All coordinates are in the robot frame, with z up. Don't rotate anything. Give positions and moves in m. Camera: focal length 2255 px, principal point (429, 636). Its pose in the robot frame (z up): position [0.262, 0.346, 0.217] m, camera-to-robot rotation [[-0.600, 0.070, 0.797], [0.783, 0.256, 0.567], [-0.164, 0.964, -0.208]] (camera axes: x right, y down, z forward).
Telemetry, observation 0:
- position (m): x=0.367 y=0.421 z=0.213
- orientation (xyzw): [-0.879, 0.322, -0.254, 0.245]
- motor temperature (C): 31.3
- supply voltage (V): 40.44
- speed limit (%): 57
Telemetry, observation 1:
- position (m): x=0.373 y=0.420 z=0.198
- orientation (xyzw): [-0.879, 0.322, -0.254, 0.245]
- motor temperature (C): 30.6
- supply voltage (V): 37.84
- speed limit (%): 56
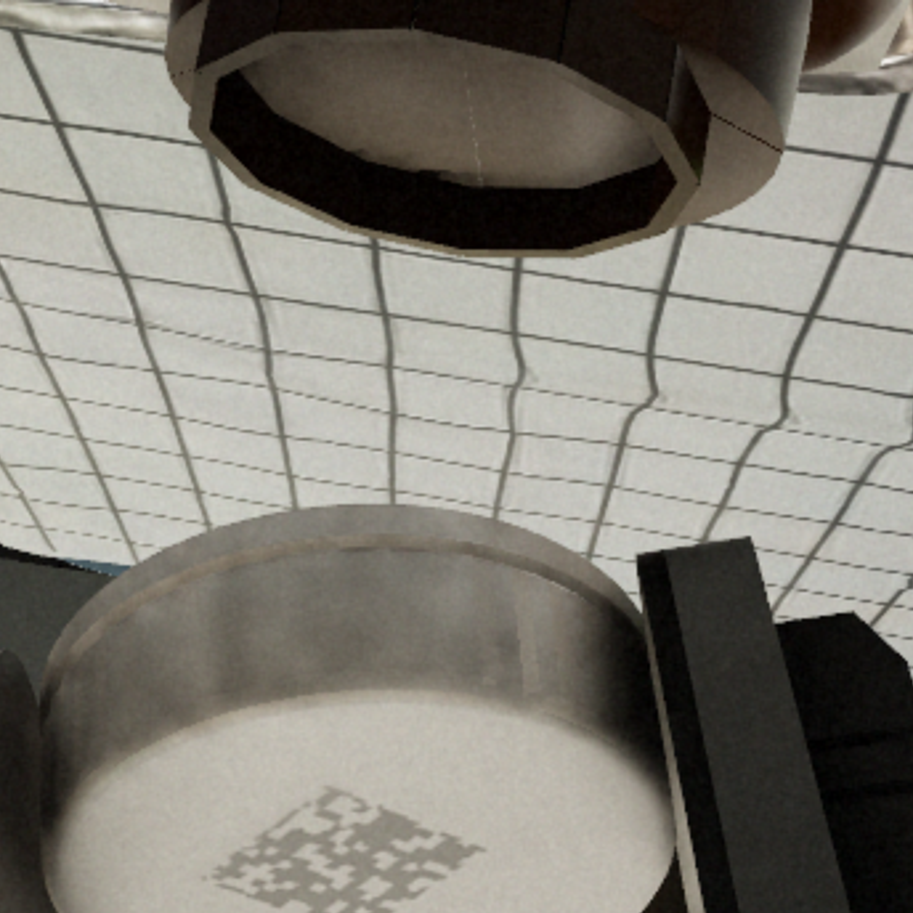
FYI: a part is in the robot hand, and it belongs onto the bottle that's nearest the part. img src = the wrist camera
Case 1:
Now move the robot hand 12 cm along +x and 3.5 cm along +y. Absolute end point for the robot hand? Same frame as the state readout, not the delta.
x=0.493 y=0.455 z=0.198
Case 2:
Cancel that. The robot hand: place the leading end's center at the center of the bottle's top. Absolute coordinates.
x=0.369 y=0.417 z=0.163
